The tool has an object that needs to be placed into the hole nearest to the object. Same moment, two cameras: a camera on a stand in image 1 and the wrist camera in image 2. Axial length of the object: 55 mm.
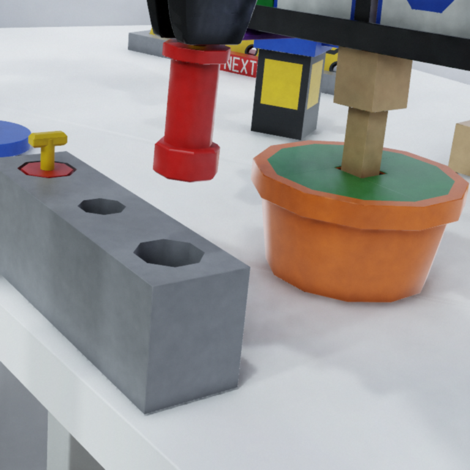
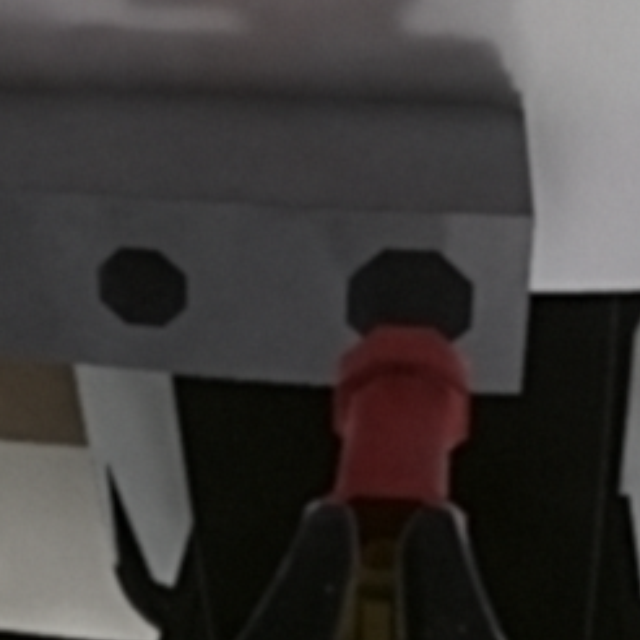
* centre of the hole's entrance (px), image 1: (169, 252)
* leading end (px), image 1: (185, 173)
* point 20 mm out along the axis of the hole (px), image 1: (173, 193)
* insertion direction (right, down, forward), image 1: [-0.09, 0.93, 0.36]
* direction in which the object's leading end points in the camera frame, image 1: [-0.11, 0.93, 0.34]
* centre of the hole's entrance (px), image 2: (409, 304)
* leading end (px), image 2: (404, 377)
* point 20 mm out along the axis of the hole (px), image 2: (403, 372)
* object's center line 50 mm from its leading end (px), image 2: (378, 610)
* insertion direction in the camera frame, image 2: [0.11, -0.32, 0.94]
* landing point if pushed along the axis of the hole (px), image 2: (412, 286)
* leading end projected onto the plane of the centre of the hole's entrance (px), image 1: (179, 251)

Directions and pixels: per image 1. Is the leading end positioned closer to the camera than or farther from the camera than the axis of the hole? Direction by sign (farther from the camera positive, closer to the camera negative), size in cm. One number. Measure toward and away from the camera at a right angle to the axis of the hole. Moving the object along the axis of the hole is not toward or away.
0.2

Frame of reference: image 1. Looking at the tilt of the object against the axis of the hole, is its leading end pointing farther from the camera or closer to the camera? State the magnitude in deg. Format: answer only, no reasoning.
closer, 1°

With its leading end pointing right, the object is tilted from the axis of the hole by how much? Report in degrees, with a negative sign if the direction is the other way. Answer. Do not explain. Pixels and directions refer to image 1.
-1
